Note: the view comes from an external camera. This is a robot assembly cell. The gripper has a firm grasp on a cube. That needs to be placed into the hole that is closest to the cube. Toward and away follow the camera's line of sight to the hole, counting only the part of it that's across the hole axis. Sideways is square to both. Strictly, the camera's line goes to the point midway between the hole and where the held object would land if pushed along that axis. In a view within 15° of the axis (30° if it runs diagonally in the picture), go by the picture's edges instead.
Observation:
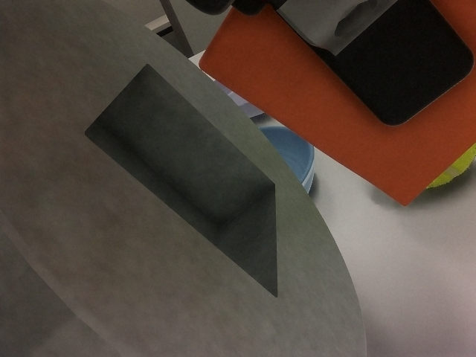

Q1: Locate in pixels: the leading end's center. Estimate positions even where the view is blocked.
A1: (306, 93)

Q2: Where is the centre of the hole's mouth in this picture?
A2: (204, 165)

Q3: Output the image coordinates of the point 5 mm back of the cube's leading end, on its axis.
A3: (317, 79)

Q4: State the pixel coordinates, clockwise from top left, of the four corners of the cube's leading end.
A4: (232, 6), (376, 108), (405, 209), (194, 68)

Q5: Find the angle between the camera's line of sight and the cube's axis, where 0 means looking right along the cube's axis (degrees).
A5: 73°

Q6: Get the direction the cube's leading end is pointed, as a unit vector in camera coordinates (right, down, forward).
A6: [-0.54, 0.68, 0.50]

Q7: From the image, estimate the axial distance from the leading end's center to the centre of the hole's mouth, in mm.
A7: 38.4 mm

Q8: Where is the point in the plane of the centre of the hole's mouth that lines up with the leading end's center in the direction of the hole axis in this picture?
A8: (214, 174)

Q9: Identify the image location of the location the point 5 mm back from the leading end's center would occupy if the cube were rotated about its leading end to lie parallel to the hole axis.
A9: (320, 81)

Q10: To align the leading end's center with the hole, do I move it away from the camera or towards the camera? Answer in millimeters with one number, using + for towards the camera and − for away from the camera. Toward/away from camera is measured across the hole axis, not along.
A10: 1.0

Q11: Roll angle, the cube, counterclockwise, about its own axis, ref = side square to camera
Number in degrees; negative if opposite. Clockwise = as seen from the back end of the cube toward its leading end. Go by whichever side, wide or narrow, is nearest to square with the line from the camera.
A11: 13

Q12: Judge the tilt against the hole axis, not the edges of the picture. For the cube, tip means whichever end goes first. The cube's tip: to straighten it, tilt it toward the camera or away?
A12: Toward, by 9°.
